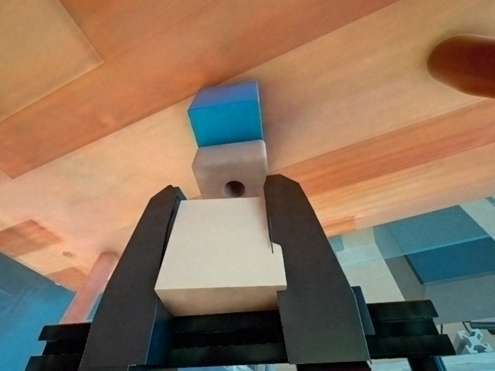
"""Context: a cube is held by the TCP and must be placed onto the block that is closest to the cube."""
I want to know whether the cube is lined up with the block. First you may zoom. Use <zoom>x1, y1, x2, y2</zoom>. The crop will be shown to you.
<zoom>110, 130, 330, 350</zoom>
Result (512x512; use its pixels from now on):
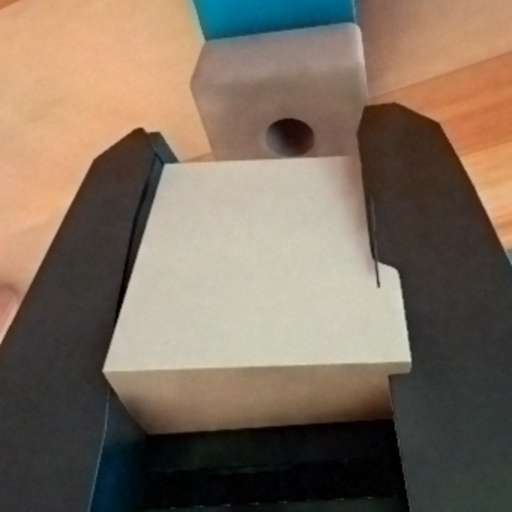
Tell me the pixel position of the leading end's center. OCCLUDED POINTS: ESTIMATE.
[282, 227]
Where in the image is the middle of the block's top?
[288, 138]
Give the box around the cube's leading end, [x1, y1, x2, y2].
[164, 154, 382, 285]
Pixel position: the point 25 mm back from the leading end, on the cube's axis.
[273, 395]
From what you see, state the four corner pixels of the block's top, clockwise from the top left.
[183, 81], [364, 59], [378, 187], [227, 201]
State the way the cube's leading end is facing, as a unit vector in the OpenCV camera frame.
[-0.01, -0.65, 0.76]
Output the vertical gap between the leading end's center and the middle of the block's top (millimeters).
21 mm
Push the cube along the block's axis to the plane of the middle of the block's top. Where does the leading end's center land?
[289, 139]
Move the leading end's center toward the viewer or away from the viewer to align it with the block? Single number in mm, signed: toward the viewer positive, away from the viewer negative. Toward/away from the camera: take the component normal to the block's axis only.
0
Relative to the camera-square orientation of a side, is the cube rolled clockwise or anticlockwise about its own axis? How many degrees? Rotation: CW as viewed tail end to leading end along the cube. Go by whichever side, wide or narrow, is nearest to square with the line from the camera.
anticlockwise, 7 degrees
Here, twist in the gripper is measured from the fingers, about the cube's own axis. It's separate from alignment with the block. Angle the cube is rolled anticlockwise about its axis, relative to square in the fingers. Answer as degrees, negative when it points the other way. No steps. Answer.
-6
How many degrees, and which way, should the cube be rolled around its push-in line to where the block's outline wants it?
6° counterclockwise.
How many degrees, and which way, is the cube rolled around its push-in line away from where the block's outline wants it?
6° clockwise.
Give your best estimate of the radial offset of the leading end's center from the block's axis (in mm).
0 mm
